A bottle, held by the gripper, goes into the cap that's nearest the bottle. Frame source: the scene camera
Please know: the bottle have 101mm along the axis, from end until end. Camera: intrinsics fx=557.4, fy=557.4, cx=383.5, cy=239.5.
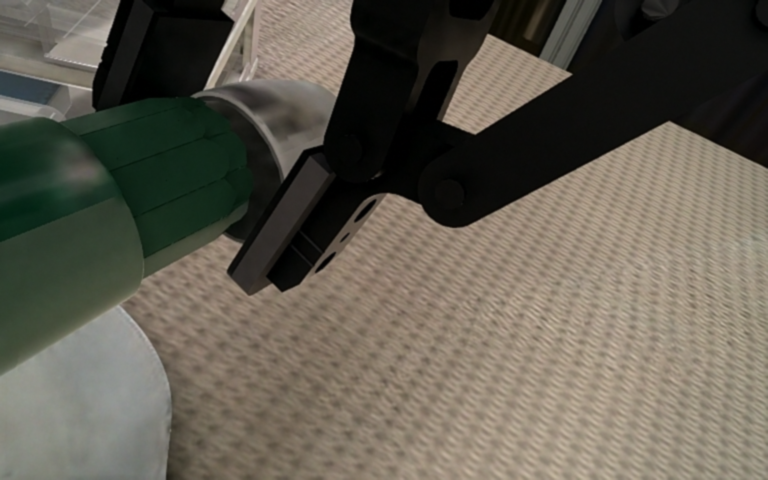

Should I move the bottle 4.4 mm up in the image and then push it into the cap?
No. That move goes the wrong way. Move the bottle 4.4 mm down in the image. Then guide it straight in.
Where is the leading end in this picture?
(207, 161)
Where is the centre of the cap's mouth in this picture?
(227, 174)
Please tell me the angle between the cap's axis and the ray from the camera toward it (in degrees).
53°
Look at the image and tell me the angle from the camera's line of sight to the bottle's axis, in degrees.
54°
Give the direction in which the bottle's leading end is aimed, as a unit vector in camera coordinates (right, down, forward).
[0.54, -0.41, 0.73]
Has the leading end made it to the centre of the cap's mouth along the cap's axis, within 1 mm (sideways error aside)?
no
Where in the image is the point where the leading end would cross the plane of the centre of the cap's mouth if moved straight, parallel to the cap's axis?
(218, 157)
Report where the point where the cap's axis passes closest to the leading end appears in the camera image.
(216, 178)
